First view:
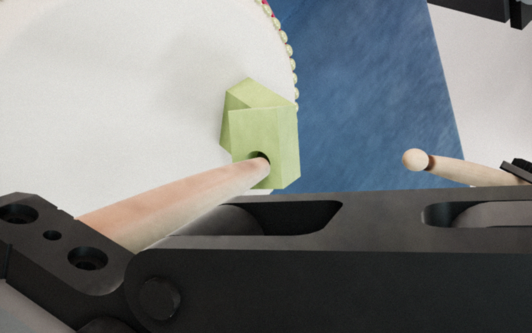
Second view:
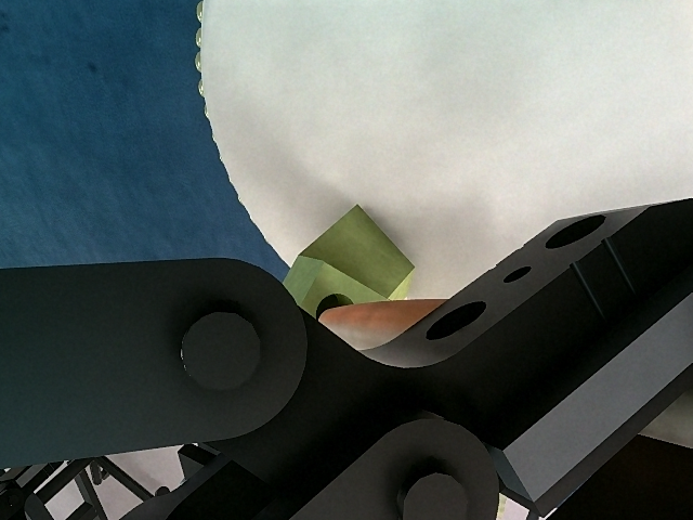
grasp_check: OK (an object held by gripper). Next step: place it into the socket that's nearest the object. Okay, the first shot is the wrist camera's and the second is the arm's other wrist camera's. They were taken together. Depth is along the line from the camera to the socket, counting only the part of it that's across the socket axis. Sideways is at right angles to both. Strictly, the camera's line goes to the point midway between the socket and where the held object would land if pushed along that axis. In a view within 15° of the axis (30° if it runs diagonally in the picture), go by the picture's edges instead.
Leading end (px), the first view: (262, 167)
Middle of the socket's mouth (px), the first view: (256, 164)
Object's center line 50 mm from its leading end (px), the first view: (201, 194)
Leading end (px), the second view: (331, 324)
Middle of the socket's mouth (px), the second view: (336, 314)
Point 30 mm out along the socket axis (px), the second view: (370, 331)
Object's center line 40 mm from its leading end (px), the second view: (383, 331)
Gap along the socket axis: 2.4 mm
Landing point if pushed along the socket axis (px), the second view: (329, 322)
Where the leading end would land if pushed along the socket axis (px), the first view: (263, 166)
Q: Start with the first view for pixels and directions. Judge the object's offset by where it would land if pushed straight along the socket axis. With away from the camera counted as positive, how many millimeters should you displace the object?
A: 2.7 mm
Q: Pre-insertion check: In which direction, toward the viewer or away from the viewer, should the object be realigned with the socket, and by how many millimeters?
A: Away from the viewer, 2.7 mm
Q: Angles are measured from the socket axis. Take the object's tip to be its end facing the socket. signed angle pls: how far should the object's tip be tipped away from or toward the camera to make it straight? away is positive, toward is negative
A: +6.5°
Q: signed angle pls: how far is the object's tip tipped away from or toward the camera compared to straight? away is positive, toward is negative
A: -6.5°
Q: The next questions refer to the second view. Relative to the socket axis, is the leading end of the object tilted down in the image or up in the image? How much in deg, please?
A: Down, 6.4 degrees
